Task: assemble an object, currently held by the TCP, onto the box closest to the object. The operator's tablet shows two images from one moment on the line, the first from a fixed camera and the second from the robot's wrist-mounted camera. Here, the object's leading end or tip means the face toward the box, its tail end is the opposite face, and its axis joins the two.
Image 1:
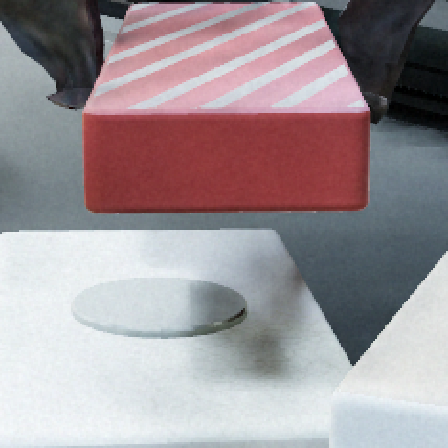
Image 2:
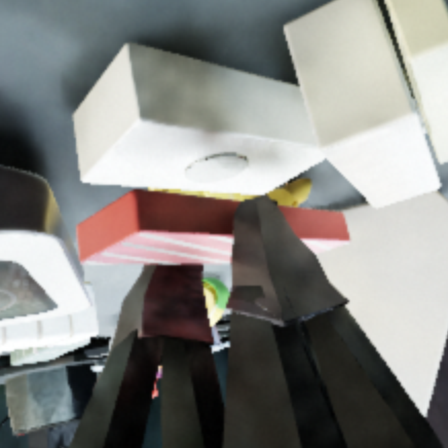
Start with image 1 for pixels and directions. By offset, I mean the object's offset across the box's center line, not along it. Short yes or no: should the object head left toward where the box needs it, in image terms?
Yes

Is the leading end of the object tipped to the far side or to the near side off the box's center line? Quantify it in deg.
0.3° to the far side

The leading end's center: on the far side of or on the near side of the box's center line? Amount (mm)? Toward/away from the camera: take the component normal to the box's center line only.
7.2 mm to the far side

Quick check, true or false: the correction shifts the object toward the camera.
True
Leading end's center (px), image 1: (226, 128)
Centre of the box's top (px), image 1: (161, 301)
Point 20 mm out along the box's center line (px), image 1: (164, 118)
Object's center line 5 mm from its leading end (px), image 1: (225, 83)
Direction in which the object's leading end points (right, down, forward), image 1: [0.00, 0.98, 0.20]
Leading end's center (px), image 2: (227, 217)
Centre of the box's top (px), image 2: (217, 170)
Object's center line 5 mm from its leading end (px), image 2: (230, 236)
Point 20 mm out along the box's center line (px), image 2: (231, 235)
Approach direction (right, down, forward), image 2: [-0.19, -0.93, 0.30]
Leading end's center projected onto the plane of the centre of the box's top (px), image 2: (214, 157)
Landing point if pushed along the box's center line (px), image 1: (222, 283)
